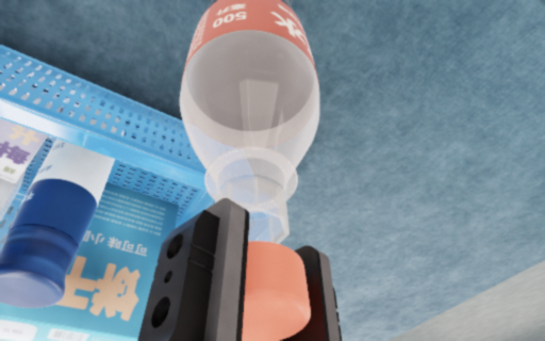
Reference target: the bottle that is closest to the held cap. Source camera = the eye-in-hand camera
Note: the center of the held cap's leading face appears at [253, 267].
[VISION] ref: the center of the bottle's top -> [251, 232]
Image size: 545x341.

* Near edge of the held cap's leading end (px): [253, 238]
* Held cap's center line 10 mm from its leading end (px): [255, 299]
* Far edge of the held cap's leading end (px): [254, 292]
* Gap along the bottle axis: 0.012 m
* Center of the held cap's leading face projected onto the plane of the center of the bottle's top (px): [253, 235]
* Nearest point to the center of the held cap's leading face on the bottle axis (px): [252, 265]

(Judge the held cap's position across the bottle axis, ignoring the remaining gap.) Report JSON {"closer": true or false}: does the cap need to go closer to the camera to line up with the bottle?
{"closer": true}

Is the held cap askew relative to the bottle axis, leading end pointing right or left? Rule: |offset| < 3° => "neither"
neither

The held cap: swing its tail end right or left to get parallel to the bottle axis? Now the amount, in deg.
1.0° left
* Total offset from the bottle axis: 0.002 m
